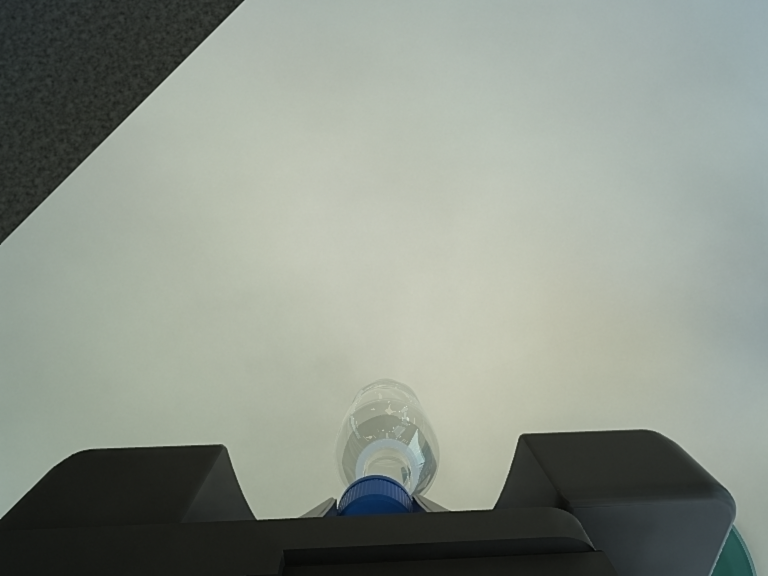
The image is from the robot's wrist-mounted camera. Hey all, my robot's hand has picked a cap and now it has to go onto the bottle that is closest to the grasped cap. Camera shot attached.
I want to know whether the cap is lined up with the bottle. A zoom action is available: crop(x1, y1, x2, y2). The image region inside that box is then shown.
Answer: crop(280, 420, 420, 560)
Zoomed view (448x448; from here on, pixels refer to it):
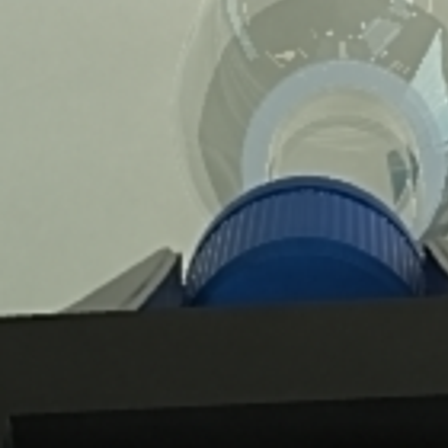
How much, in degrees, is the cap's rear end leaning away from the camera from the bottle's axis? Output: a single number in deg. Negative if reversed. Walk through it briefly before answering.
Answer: If it were straight, the cap would be seen about 26° from end-on
It's seen about 30° from end-on
Its rear end leans 30 - 26 = 4° away from the camera, so its leading end points toward the camera
Answer: +4
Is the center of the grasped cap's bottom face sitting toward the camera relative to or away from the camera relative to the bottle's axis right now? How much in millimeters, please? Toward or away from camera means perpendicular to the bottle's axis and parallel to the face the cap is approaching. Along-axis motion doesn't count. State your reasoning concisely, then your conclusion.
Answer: Leading end at [306, 299], bottle at [344, 199]
Gap along the axis ≈ 28.0 mm
Pushed straight on, it lands at [310, 201]
Its miss has a component of 1.7 px away from the camera
Scale that way ≈ 7.18 px/mm
Offset = 1.7 / 7.18 = 0.2 mm
Answer: away, 0.2 mm
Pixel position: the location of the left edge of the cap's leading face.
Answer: [183, 299]
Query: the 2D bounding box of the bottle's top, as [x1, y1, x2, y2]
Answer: [263, 115, 425, 285]
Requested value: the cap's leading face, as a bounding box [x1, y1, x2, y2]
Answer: [183, 174, 430, 425]
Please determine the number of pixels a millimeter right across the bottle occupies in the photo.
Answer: 6.9
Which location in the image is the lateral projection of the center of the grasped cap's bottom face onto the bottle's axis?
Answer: [347, 297]
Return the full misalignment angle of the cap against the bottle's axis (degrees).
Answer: 4°
